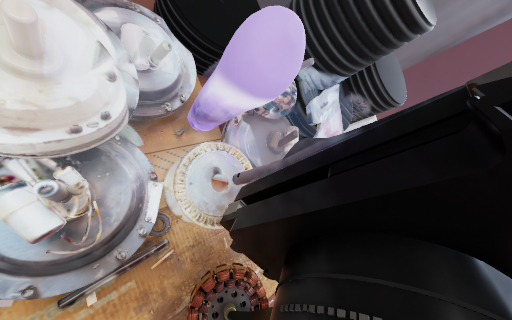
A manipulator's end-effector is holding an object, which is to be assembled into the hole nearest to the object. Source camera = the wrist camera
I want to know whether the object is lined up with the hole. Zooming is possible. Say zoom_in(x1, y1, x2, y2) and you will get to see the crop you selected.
zoom_in(180, 130, 280, 230)
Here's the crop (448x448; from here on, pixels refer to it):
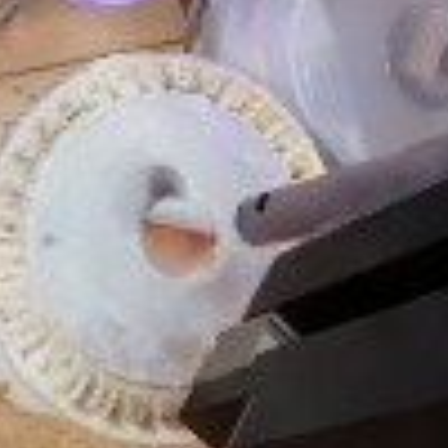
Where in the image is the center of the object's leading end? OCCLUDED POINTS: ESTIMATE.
[257, 222]
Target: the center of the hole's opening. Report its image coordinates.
[181, 238]
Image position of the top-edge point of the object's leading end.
[251, 196]
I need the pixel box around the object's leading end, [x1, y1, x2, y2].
[233, 195, 280, 248]
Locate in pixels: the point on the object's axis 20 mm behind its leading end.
[297, 211]
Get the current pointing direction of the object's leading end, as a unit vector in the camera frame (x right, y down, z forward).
[-0.56, 0.21, 0.80]
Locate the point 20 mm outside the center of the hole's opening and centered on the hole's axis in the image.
[208, 231]
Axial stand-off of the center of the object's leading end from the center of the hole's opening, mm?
Can't tell exactly at this size: about 40 to 71 mm. A closer look would settle it.
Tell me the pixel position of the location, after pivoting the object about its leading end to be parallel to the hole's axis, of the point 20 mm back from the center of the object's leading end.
[297, 212]
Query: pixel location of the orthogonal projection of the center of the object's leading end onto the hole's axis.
[280, 213]
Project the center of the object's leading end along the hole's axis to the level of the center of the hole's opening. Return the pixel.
[160, 245]
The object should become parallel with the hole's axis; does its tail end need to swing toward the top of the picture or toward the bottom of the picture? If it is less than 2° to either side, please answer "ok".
ok
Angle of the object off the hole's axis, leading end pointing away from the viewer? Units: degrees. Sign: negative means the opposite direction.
0
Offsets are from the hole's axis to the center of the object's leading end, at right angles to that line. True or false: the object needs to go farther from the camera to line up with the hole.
True
